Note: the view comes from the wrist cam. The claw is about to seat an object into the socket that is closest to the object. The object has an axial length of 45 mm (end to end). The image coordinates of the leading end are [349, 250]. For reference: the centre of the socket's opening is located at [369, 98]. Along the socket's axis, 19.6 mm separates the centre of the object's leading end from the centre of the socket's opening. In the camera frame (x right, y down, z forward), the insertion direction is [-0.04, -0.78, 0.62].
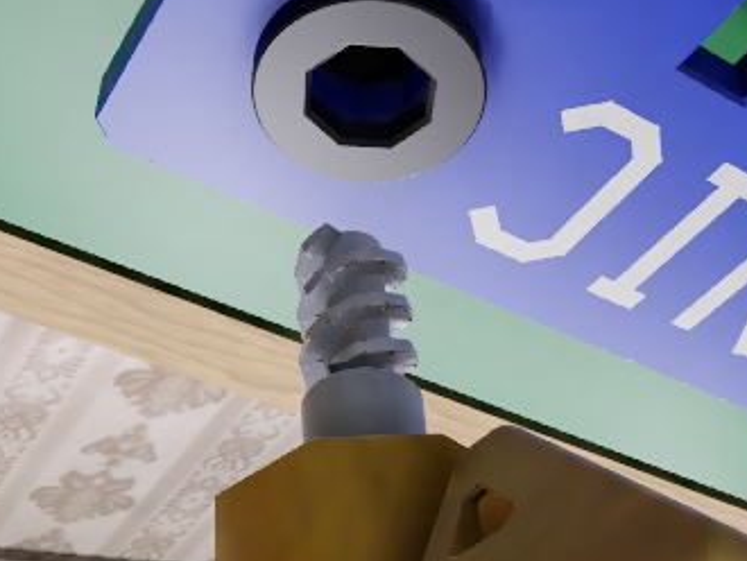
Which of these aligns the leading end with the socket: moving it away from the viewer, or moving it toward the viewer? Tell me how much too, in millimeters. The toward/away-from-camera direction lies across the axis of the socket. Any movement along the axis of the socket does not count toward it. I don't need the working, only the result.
1.9 mm toward
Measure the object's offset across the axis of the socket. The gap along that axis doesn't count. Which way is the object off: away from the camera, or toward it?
away
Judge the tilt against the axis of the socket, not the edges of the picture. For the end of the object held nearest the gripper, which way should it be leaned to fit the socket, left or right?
left
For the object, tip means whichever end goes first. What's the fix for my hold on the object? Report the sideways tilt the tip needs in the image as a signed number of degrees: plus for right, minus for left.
3°
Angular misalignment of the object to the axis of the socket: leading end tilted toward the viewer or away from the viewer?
Toward
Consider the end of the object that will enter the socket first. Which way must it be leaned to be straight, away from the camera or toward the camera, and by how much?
Away from the camera, 2°
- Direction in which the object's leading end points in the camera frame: [-0.09, -0.80, 0.59]
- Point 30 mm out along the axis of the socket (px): [373, 322]
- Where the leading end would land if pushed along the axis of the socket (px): [349, 112]
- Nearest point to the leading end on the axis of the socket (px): [372, 236]
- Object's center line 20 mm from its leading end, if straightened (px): [349, 424]
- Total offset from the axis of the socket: 2.8 mm
